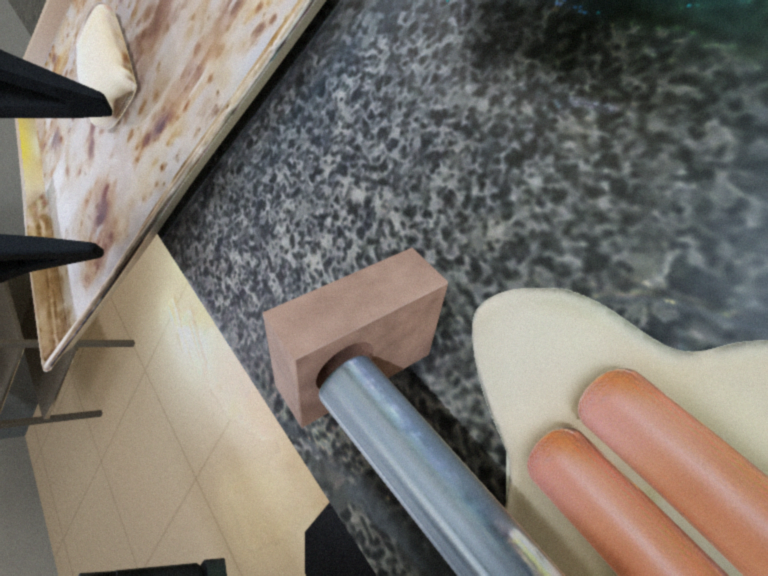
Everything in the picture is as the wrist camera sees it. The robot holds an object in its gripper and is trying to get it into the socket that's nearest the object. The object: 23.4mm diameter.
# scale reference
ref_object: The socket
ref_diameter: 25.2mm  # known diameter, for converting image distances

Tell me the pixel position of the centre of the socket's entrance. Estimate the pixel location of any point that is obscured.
x=345, y=366
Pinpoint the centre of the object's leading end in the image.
x=344, y=377
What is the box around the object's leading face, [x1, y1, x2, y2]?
[317, 354, 369, 400]
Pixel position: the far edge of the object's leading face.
x=351, y=386
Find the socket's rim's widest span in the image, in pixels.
68 px
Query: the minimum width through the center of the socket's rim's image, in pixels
31 px
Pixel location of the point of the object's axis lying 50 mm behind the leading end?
x=438, y=489
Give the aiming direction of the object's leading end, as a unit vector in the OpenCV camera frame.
[-0.64, -0.63, 0.45]
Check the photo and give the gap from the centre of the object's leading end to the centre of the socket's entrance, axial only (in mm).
3.2 mm
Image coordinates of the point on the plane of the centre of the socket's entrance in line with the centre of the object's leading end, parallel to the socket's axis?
x=339, y=371
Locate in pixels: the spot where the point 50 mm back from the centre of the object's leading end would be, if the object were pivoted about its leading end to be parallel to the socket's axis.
x=429, y=494
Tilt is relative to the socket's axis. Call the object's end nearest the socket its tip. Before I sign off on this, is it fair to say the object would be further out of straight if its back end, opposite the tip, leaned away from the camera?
Yes
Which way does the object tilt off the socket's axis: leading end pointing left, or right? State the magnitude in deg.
left, 3°
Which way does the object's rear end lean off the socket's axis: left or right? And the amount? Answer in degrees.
right, 3°
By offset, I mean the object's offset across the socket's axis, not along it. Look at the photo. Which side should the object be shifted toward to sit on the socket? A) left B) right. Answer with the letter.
B
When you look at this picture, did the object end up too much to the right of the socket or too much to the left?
left
